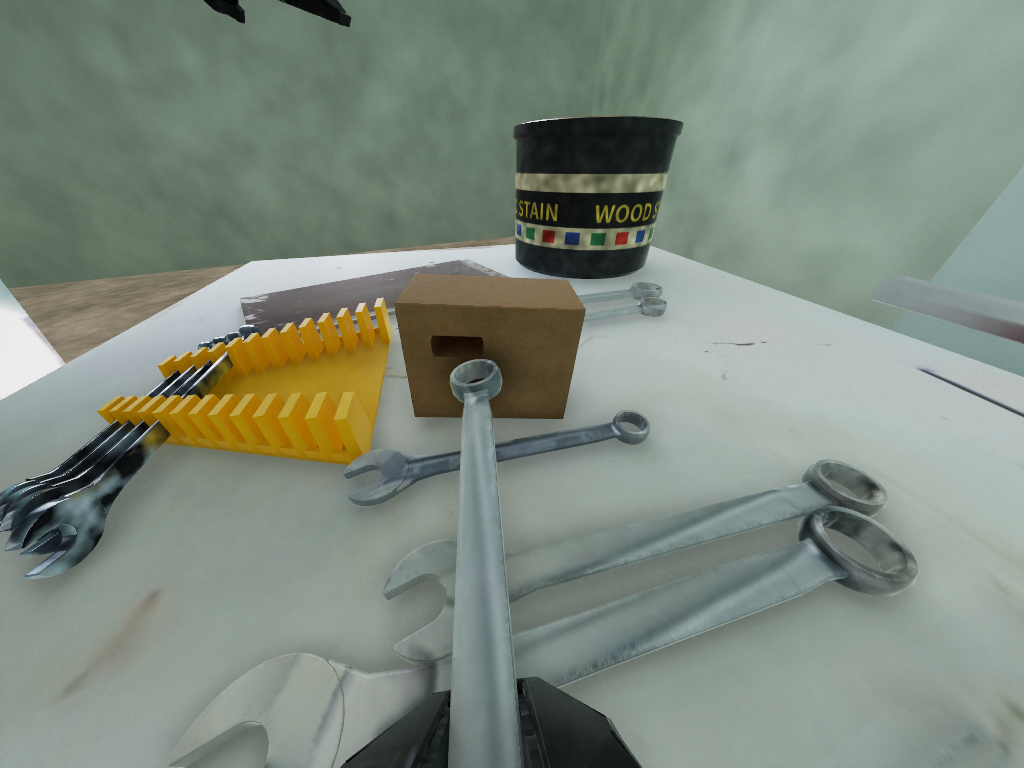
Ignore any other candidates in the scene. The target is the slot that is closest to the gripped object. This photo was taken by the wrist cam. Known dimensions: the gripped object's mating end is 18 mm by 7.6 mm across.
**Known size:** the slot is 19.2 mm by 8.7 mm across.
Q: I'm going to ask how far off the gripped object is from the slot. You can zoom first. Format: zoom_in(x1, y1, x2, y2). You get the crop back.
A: zoom_in(350, 300, 550, 500)
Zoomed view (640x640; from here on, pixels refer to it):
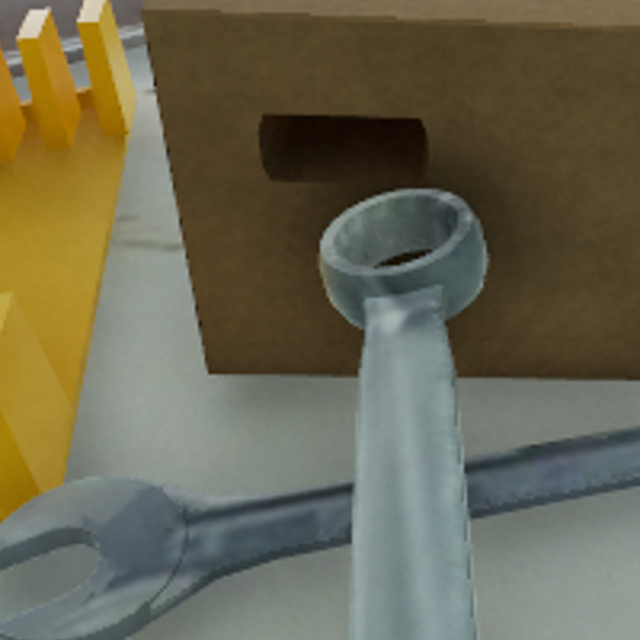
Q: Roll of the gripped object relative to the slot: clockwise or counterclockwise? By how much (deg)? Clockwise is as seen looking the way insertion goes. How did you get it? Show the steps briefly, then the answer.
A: Across its leading end, its midline runs from x=361, y=223 to x=444, y=207
Matched to the slot, that would run from x=360, y=216 to x=445, y=214
So it's rolled about 12° counterclockwise
So: 12 degrees counterclockwise
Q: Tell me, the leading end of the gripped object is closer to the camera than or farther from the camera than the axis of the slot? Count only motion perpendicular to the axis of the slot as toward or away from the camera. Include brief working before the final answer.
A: Leading end at x=403, y=215, slot at x=344, y=150
Gap along the axis ≈ 3.0 mm
Pushed straight in, it lands at x=404, y=201
Its miss has a component of 40.3 px farther from the camera
Scale that way ≈ 7.29 px/mm
Offset = 40.3 / 7.29 = 5.5 mm
So: farther
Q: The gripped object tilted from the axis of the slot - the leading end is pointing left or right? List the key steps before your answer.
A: Leading end at x=403, y=215
50 mm back along its center line: x=409, y=563
If it were straight, that would be at x=363, y=576
The difference has a component of 42.6 px right
At about 13.35 px/mm, that's 42.6 / 13.35 = 3.2 mm
Its back end leans asin(3.2 / 50) = 4° that way, so its leading end points left
So: left
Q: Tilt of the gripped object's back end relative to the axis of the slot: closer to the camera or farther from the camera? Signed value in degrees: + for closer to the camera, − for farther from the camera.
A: +2
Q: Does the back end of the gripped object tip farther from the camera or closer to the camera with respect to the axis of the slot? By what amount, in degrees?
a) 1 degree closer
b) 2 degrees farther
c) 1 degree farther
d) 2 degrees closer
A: d
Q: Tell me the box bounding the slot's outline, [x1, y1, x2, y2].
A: [255, 113, 427, 184]
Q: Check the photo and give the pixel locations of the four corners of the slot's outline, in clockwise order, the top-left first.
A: x=255, y=113, x=427, y=118, x=427, y=184, x=263, y=180
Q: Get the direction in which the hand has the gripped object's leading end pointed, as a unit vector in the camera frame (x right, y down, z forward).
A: [-0.11, -0.57, 0.82]
